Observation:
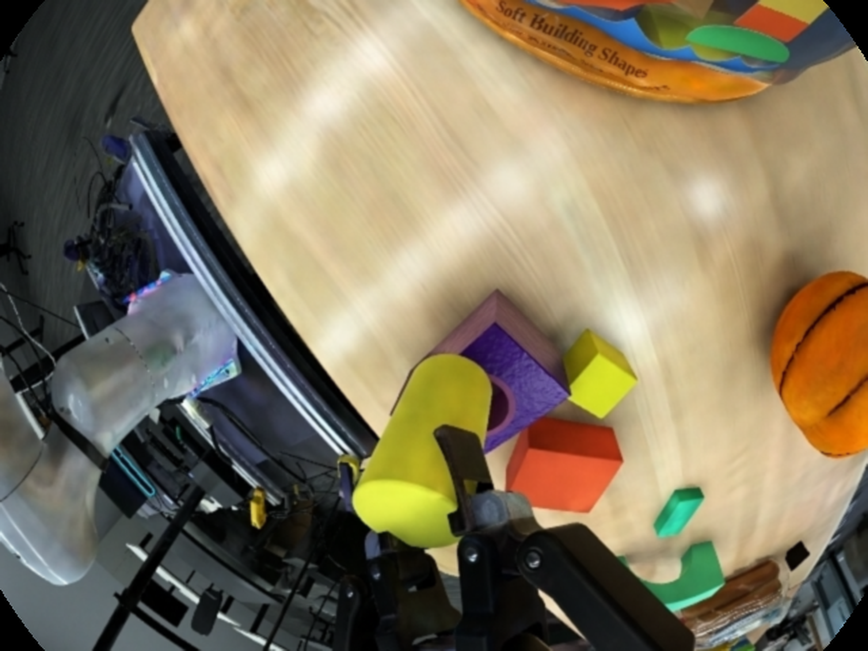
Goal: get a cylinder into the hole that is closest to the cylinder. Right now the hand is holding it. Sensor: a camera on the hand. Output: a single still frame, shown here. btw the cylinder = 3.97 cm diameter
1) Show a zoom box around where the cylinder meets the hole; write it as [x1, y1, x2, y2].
[220, 211, 660, 651]
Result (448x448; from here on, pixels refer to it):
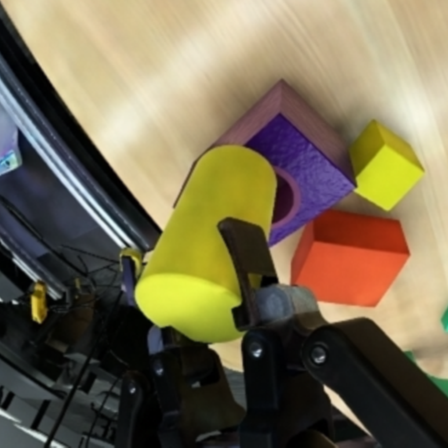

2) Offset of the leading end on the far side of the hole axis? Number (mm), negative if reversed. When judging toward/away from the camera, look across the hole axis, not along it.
-25.0

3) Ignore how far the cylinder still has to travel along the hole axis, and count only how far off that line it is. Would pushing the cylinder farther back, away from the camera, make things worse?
No
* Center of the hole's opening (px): [257, 198]
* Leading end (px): [235, 180]
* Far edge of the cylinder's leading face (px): [230, 210]
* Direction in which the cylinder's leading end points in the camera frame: [0.22, -0.43, 0.88]
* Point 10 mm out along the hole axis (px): [255, 210]
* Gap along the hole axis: 21.0 mm
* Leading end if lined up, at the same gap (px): [253, 223]
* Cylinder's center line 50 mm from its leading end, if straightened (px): [215, 256]
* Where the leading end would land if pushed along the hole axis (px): [241, 157]
